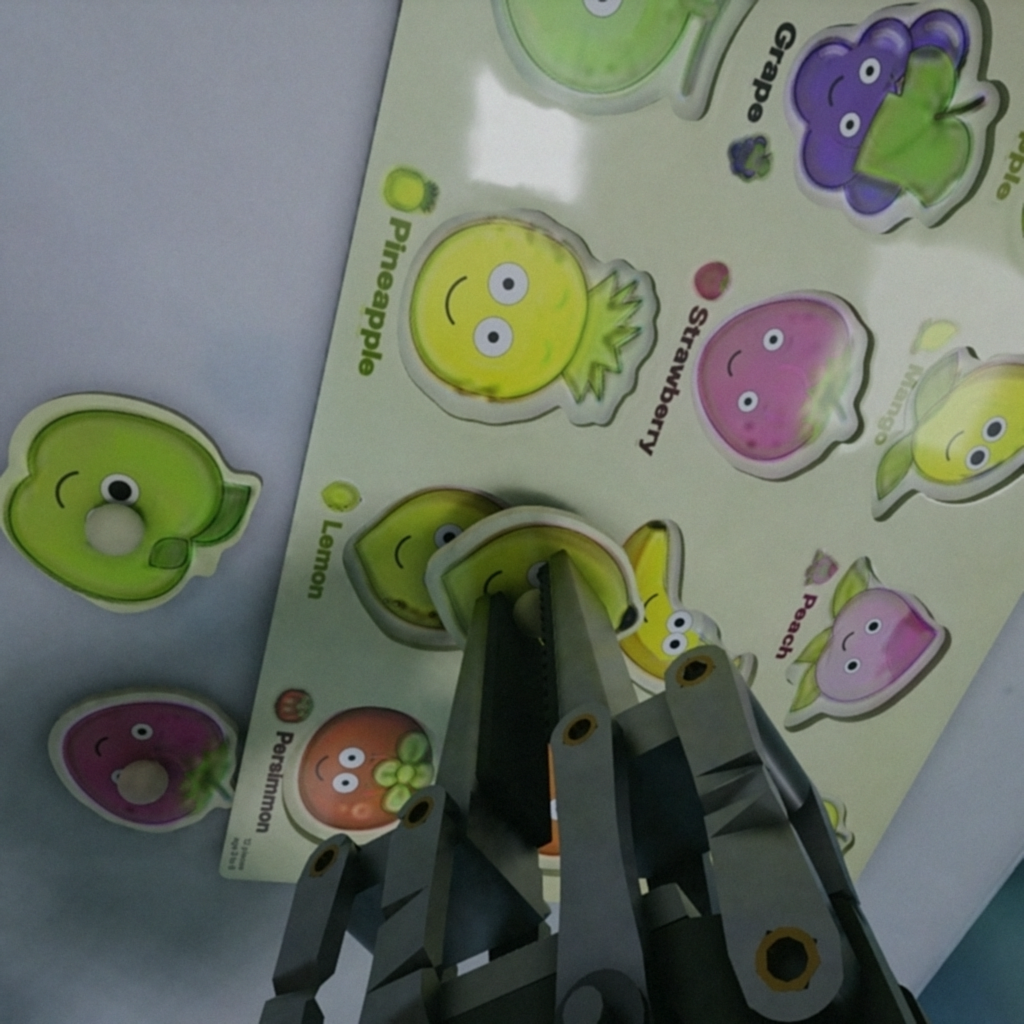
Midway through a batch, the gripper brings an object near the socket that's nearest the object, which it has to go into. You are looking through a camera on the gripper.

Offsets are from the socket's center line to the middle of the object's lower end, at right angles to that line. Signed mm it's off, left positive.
-20 mm
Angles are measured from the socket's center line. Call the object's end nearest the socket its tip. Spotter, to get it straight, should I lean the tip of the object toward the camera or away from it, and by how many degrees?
Away from the camera, 3°
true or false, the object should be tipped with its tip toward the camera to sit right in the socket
false
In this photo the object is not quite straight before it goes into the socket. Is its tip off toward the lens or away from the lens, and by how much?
Toward the lens, 3°
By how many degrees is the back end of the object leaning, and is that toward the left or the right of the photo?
8°, toward the left.
